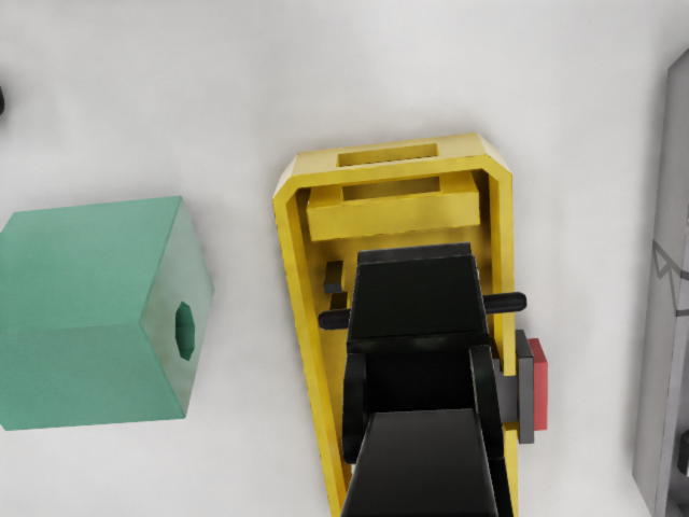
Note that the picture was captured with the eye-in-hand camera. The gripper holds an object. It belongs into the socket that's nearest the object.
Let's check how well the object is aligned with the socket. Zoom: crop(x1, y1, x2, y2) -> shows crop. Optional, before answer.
crop(110, 160, 350, 400)
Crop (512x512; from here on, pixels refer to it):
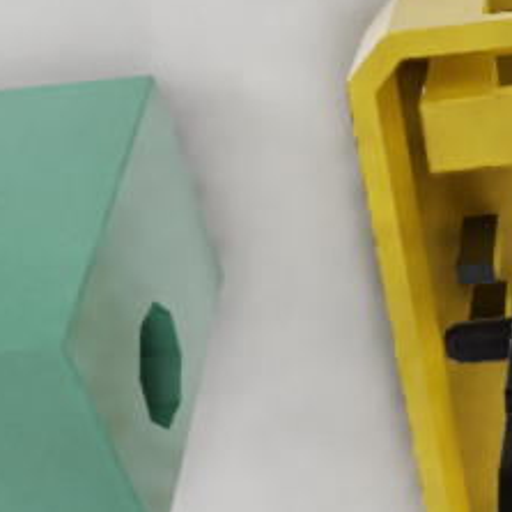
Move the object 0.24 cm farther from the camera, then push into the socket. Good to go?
Yes. It's already straight, so go ahead.
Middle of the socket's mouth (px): x=161, y=365
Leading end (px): x=445, y=344
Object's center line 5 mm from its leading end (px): x=480, y=340
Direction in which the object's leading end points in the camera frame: [-0.99, 0.11, 0.09]
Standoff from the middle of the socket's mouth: 4.26 cm
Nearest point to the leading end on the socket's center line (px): x=447, y=342
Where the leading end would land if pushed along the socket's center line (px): x=155, y=367
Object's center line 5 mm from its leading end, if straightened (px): x=480, y=341
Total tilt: 1 degree
